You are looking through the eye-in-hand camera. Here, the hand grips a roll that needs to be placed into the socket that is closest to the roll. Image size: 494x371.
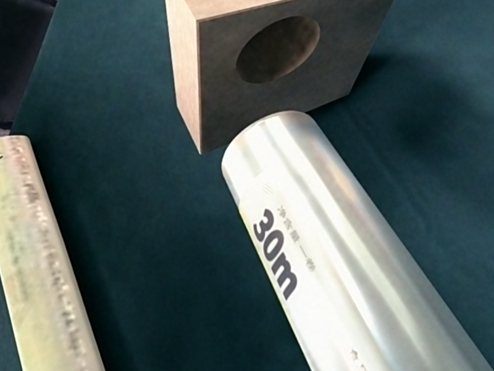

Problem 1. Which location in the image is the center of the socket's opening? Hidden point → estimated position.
(279, 51)
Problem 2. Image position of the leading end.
(269, 145)
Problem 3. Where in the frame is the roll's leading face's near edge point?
(249, 121)
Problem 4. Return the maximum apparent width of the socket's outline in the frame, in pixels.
95
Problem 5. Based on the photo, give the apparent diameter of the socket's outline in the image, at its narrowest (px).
51
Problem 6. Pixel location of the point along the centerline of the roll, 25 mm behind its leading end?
(301, 200)
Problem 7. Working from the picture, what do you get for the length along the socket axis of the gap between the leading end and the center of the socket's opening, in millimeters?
32.0
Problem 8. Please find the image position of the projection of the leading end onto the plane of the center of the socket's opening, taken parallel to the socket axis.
(232, 81)
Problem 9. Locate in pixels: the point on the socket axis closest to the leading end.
(320, 112)
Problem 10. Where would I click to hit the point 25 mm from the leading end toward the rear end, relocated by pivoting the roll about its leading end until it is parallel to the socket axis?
(303, 204)
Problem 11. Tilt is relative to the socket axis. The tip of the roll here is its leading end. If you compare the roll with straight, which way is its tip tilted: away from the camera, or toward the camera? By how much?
Away from the camera, 11 degrees
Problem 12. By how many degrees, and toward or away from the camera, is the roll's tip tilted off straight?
11 degrees, away from the camera.
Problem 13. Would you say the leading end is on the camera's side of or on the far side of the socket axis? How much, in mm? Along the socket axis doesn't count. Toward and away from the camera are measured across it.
0.8 mm to the far side
